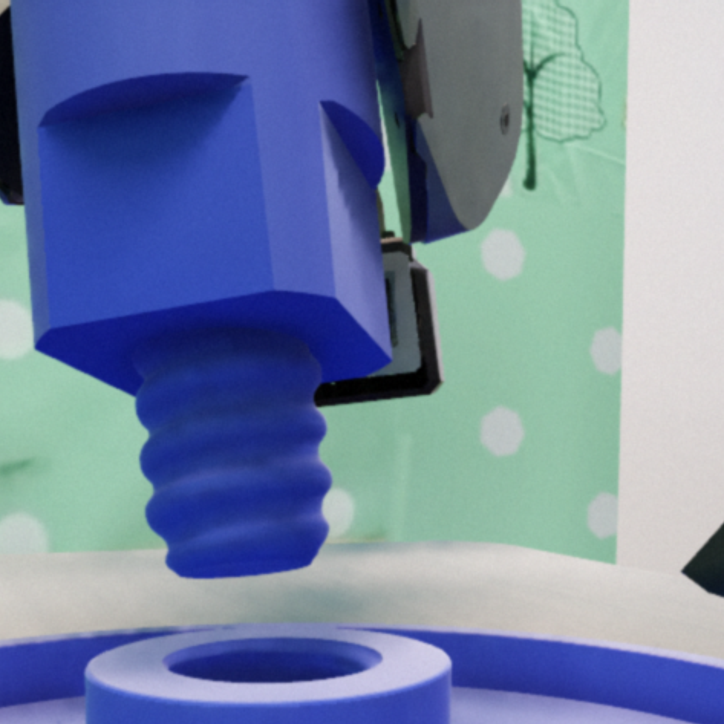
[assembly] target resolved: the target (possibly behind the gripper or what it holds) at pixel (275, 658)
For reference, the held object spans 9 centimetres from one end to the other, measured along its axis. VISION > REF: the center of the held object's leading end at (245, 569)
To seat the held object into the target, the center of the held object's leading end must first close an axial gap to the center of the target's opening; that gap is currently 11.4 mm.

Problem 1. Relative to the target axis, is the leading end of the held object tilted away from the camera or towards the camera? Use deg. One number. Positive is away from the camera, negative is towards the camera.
-13
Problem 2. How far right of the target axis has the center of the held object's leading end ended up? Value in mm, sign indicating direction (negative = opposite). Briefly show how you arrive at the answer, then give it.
Leading end at (245, 569), target at (275, 658)
Gap along the axis ≈ 11.4 mm
Pushed straight in, it lands at (245, 664)
Its miss has a component of 30.1 px left
Scale that way ≈ 8.47 px/mm
Offset = 30.1 / 8.47 = 3.6 mm
Answer: -3.6
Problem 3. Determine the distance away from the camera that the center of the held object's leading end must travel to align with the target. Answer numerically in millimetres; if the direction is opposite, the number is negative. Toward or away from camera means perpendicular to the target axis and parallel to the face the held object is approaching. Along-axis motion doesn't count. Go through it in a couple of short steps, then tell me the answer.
Leading end at (245, 569), target at (275, 658)
Gap along the axis ≈ 11.4 mm
Pushed straight in, it lands at (245, 664)
Its miss has a component of 5.0 px towards the camera
Scale that way ≈ 1.76 px/mm
Offset = 5.0 / 1.76 = 2.8 mm
Answer: 2.8
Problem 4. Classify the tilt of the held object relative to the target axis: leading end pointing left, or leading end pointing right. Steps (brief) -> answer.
Leading end at (245, 569)
50 mm back along its center line: (209, 166)
If it were straight, that would be at (243, 129)
The difference has a component of 37.8 px left
At about 8.76 px/mm, that's 37.8 / 8.76 = 4.3 mm
Its top leans asin(4.3 / 50) = 5° that way, so its leading end points right
Answer: Right
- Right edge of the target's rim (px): (381, 656)
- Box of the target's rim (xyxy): [166, 638, 381, 683]
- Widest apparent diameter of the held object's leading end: 154 px
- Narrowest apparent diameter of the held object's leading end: 16 px
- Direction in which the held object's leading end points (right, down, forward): [0.11, 0.99, -0.10]
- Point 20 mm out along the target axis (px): (275, 495)
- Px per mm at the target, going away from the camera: 1.7
